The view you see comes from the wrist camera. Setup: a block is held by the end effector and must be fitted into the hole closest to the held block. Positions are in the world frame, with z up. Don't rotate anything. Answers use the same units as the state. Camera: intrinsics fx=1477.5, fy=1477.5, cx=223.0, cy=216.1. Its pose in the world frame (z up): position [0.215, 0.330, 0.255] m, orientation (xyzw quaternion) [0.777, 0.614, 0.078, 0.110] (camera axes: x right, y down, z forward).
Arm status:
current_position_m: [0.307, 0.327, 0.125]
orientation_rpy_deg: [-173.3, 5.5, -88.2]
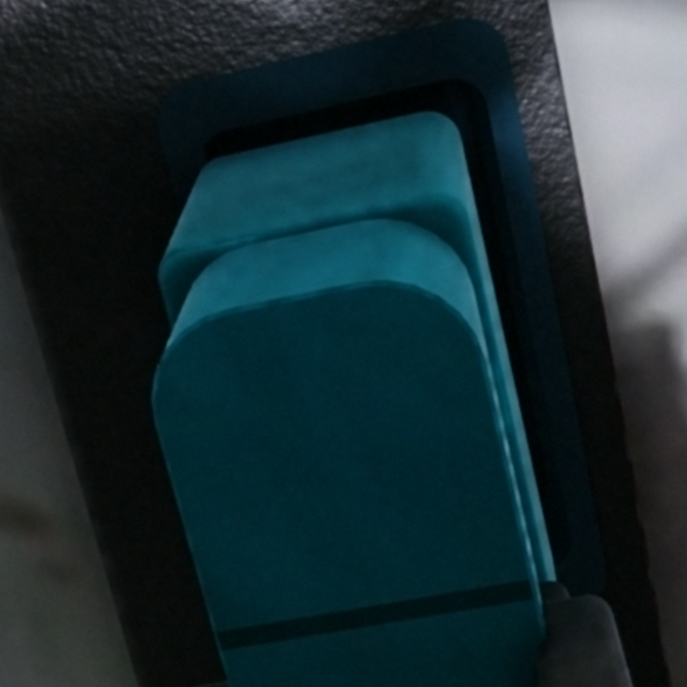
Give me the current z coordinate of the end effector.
0.125 m

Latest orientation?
[-173.3, 5.5, -88.2]
